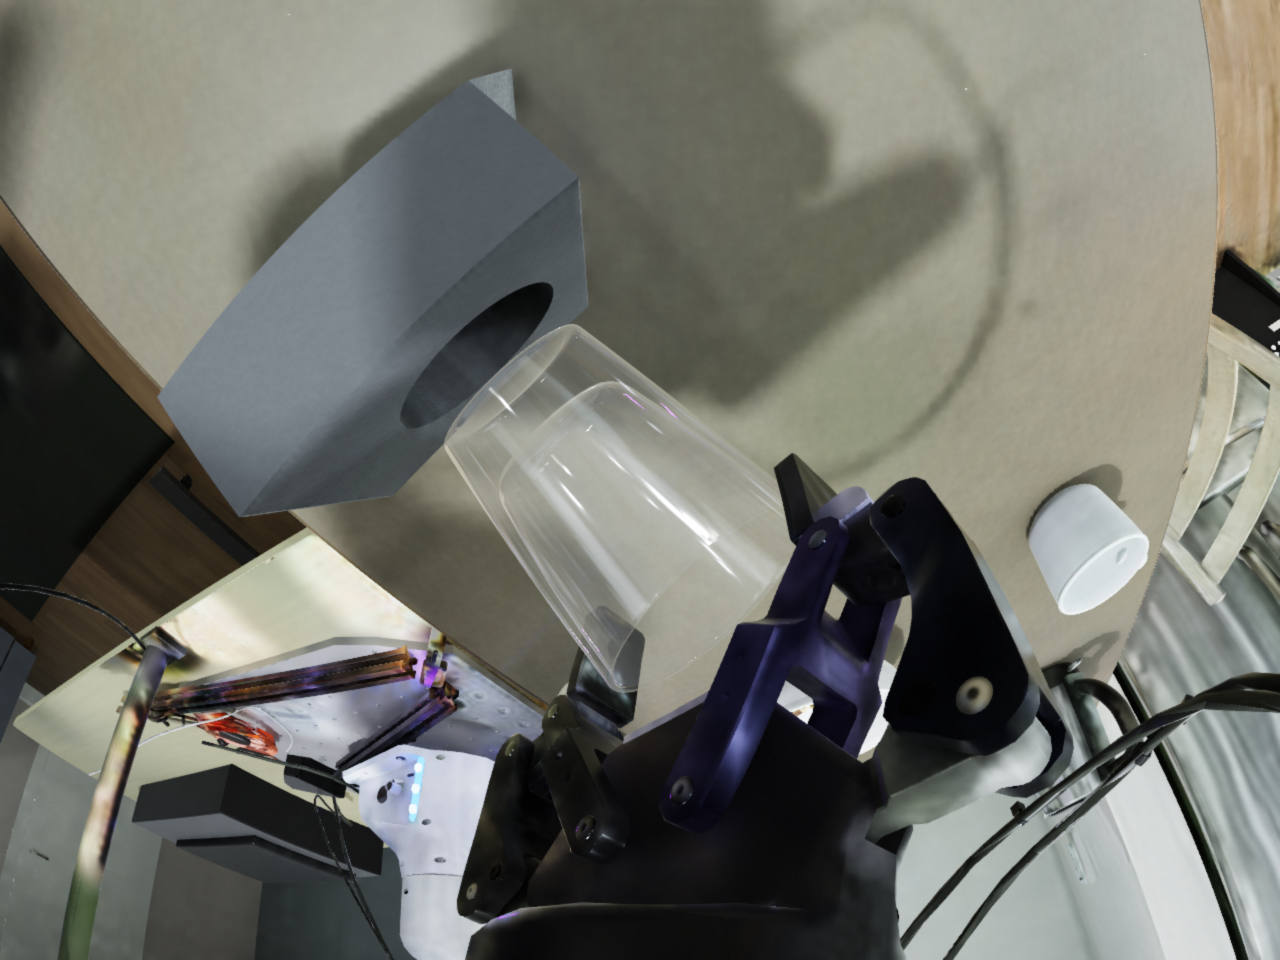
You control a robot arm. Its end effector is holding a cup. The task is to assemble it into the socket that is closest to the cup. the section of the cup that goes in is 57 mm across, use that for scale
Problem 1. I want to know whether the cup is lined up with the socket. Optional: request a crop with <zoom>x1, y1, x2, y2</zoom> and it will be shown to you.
<zoom>370, 140, 860, 630</zoom>
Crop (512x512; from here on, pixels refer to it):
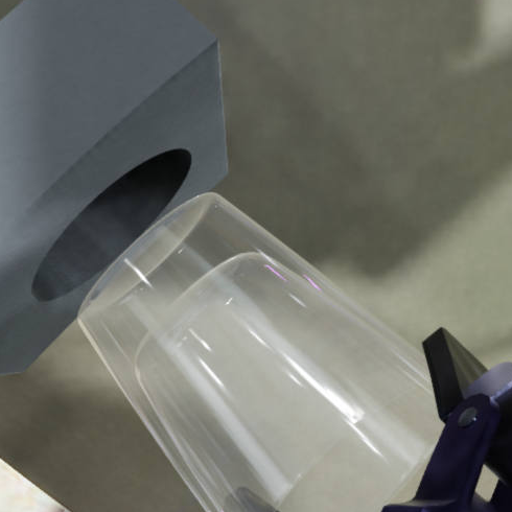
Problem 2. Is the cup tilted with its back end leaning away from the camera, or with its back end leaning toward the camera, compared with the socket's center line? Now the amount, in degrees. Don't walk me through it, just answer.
Away, 1°
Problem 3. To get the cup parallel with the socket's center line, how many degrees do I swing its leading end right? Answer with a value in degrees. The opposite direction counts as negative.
0
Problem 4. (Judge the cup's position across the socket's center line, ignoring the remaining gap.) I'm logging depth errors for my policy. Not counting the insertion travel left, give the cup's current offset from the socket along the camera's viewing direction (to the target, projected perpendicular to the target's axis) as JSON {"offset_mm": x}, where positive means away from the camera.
{"offset_mm": -4.2}
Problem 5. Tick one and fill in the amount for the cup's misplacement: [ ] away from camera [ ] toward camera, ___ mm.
Toward camera, 4.2 mm
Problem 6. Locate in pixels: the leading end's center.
(146, 256)
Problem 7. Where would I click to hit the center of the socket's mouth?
(113, 227)
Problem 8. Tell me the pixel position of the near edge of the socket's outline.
(90, 202)
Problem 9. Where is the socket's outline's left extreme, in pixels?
(38, 301)
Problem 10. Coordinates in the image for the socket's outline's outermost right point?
(191, 156)
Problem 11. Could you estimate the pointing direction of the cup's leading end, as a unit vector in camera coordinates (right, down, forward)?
[-0.68, -0.73, -0.07]
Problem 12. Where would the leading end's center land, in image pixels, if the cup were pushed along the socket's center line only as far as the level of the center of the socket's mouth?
(113, 221)
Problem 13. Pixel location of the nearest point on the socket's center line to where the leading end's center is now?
(145, 261)
